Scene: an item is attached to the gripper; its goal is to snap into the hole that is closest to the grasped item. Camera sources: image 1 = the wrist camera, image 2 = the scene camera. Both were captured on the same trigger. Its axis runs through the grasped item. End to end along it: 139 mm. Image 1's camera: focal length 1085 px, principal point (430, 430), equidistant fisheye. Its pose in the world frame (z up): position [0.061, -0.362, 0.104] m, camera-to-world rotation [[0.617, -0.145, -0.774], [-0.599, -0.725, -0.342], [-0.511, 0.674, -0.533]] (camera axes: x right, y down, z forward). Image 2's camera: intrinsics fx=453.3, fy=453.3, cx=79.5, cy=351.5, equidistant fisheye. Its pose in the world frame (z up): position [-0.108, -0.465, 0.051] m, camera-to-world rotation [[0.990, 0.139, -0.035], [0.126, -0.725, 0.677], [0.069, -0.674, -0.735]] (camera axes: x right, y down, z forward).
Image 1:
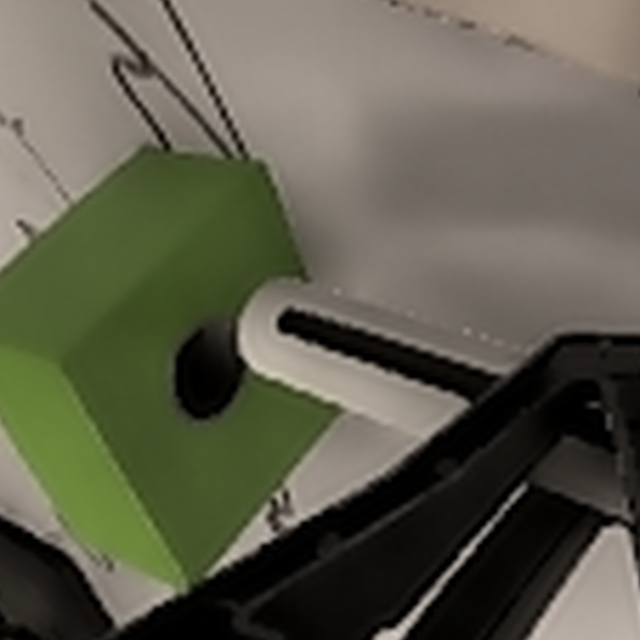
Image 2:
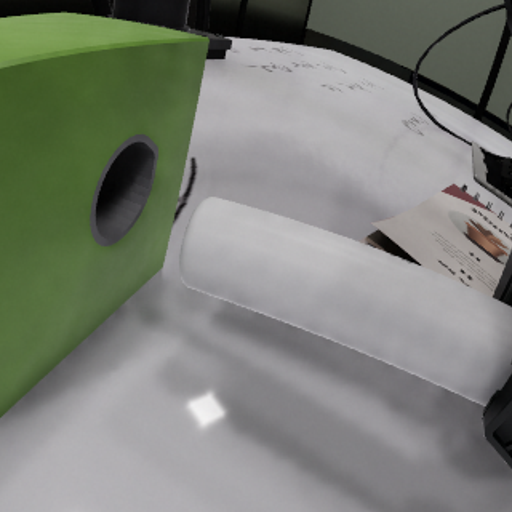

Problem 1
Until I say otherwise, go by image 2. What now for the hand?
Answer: Tilt the item's back end 8 degrees toward the bottom of the picture, pivoting on its leading end. Shift the item 3.4 mm toward the top of the picture and 9.7 mm nearer to the camera. Then push it straight in.
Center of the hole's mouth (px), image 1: (209, 370)
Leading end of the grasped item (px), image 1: (272, 324)
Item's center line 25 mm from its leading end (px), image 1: (378, 361)
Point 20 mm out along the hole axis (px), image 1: (295, 394)
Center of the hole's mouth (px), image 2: (127, 189)
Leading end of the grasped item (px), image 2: (194, 240)
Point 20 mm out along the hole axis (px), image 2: (236, 237)
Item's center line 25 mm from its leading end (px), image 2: (329, 285)
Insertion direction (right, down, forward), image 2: [-0.80, -0.48, 0.36]
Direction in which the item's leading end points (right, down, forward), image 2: [-0.83, -0.36, 0.44]
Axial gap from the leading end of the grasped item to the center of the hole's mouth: 11.5 mm
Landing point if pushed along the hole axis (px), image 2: (140, 215)
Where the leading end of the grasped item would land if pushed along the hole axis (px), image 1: (224, 313)
